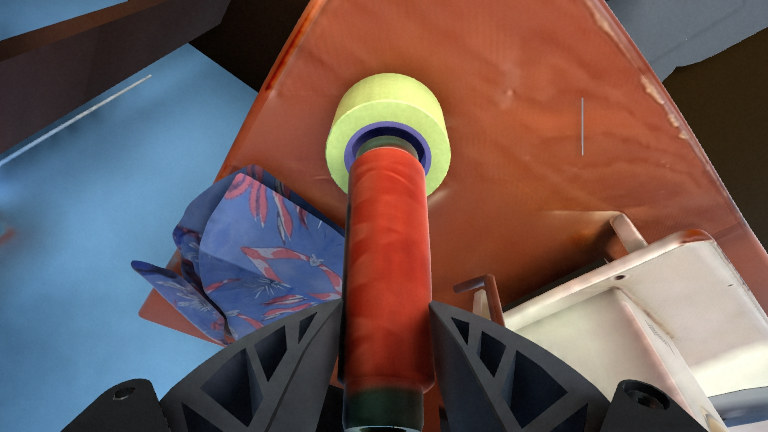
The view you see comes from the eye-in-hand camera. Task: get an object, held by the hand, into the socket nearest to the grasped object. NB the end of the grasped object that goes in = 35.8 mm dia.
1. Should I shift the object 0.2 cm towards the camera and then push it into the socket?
Not yet. That move goes the wrong way. Swing the object's back end 7° towards the camera, pivoting on its leading end. Shift the object 0.2 cm away from the camera. Then guide it straight in.
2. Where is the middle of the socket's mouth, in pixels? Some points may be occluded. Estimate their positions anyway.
[387, 161]
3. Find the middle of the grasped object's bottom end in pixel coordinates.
[386, 161]
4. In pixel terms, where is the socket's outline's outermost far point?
[386, 191]
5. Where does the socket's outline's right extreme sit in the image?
[425, 162]
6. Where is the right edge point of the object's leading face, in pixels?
[418, 162]
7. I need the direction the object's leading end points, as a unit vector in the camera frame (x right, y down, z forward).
[0.02, -0.76, 0.65]
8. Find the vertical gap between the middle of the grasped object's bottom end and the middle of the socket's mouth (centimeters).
0.4
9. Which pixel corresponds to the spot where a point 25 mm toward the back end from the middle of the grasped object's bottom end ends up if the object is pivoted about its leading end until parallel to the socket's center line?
[385, 191]
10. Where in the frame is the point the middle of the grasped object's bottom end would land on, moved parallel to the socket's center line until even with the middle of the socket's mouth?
[387, 157]
